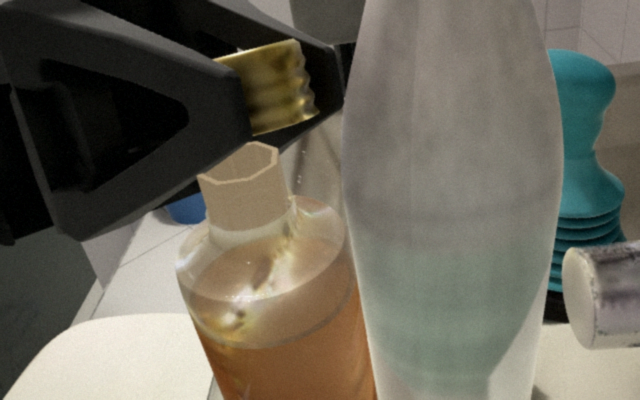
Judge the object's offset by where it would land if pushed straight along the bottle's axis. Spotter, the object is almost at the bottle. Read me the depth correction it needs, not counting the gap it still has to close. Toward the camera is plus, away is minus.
+1.8 mm
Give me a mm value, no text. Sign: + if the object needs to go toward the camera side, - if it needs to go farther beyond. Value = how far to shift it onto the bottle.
1.8
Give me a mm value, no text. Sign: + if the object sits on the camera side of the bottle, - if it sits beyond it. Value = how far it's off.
-1.8
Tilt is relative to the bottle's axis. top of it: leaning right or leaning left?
left
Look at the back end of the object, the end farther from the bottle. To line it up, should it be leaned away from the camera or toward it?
Toward it
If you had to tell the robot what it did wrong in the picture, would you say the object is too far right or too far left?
I'd say it's too far right.
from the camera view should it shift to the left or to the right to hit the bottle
to the left
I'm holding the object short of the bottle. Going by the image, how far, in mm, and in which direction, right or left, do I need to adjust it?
8.9 mm, left
